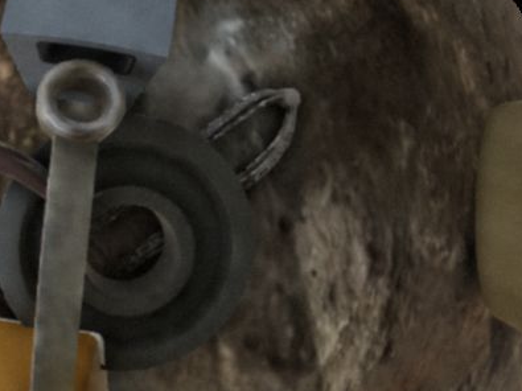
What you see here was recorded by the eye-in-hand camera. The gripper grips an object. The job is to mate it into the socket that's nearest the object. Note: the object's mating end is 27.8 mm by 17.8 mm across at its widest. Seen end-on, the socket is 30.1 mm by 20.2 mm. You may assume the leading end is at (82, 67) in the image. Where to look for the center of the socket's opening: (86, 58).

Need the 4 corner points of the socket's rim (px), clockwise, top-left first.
(40, 41), (134, 56), (125, 74), (44, 62)
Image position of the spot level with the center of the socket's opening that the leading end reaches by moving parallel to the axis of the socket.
(84, 55)
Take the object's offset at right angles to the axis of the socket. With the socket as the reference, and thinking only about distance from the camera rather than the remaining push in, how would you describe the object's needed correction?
Further from the camera
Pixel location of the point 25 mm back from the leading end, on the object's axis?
(76, 135)
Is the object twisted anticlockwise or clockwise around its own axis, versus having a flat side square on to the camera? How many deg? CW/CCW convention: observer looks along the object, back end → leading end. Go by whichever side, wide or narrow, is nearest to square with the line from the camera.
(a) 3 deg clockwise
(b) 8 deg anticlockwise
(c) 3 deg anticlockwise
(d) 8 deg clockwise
d
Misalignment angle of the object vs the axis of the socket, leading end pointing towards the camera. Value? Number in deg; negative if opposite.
-8
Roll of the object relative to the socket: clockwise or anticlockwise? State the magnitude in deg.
8 deg clockwise
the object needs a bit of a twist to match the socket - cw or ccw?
ccw
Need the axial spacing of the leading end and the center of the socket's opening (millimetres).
4.6
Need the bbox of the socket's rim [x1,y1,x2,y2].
[40, 41, 134, 74]
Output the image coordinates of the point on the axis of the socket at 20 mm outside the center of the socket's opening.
(76, 111)
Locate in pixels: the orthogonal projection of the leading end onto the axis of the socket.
(83, 70)
